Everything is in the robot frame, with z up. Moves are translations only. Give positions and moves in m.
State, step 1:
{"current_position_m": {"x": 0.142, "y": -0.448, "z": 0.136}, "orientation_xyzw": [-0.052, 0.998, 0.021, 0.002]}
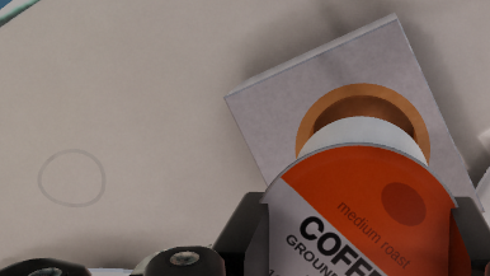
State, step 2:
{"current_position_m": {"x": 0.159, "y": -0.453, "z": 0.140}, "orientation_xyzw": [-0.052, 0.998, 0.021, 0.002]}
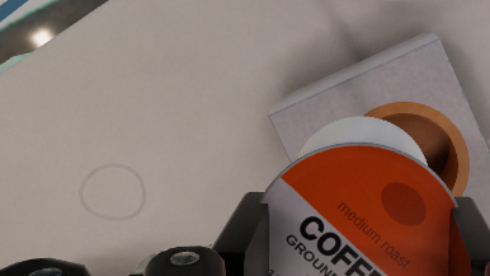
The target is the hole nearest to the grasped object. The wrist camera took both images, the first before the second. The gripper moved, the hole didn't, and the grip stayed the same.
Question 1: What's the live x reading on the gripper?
0.159 m
